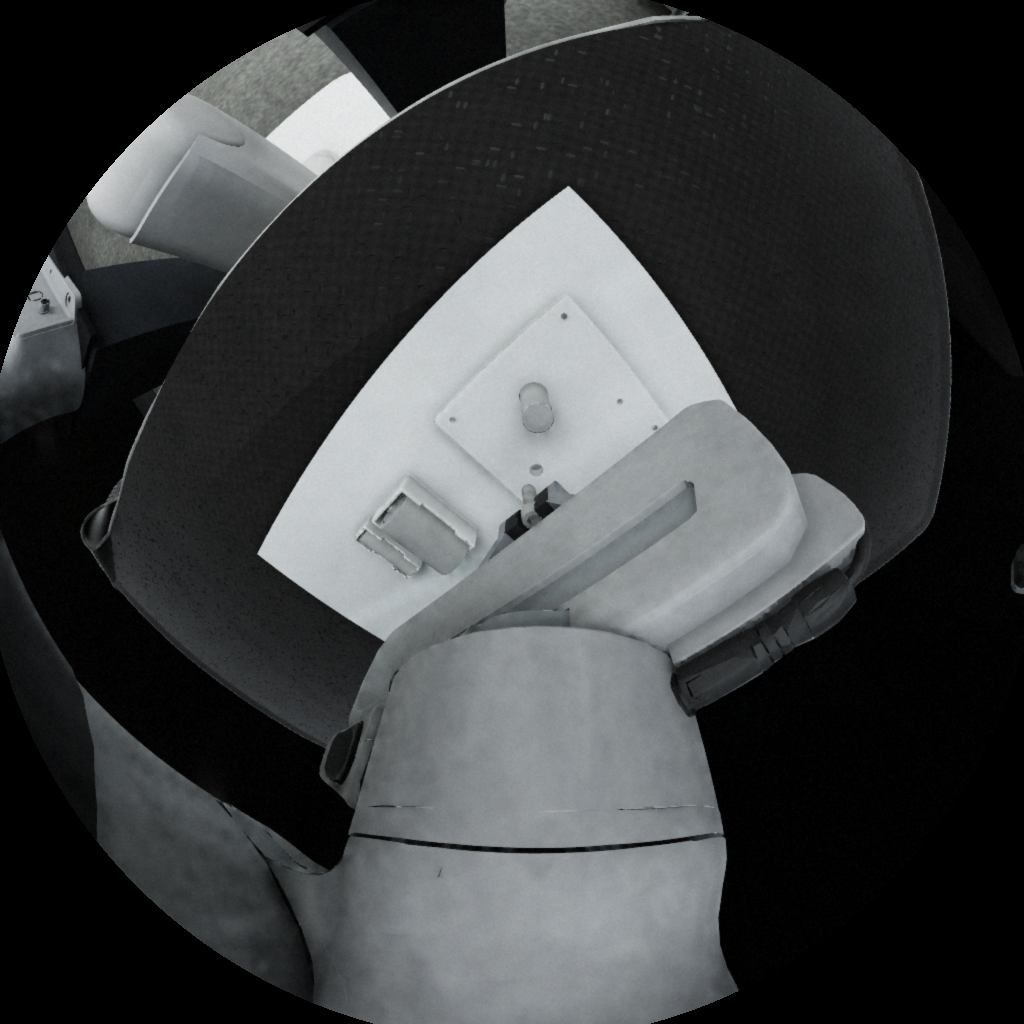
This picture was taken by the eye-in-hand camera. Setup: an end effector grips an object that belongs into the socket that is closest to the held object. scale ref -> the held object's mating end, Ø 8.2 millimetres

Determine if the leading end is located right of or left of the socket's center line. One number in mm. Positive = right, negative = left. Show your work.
Leading end at (528, 489), socket at (536, 470)
Gap along the axis ≈ 27.5 mm
Pushed straight in, it lands at (526, 468)
Its miss has a component of 9.2 px left
Scale that way ≈ 1.54 px/mm
Offset = 9.2 / 1.54 = 6.0 mm
Answer: -6.0

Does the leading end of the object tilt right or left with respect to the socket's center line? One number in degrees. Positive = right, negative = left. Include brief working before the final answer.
Leading end at (528, 489)
20 mm back along its center line: (532, 510)
If it were straight, that would be at (529, 508)
The difference has a component of 2.5 px right
At about 1.86 px/mm, that's 2.5 / 1.86 = 1.3 mm
Its tail end leans asin(1.3 / 20) = 4° that way, so its leading end points left
Answer: -4

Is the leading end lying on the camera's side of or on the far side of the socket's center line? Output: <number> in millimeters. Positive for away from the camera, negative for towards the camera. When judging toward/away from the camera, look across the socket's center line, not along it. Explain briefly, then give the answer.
Leading end at (528, 489), socket at (536, 470)
Gap along the axis ≈ 27.5 mm
Pushed straight in, it lands at (526, 468)
Its miss has a component of 2.7 px towards the camera
Scale that way ≈ 1.37 px/mm
Offset = 2.7 / 1.37 = 2.0 mm
Answer: -2.0
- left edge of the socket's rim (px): (529, 471)
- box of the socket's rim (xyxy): [529, 464, 543, 476]
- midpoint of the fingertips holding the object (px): (536, 509)
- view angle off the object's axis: 35°
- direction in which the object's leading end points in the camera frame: [-0.07, -0.61, 0.79]
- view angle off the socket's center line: 27°
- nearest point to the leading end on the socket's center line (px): (538, 491)
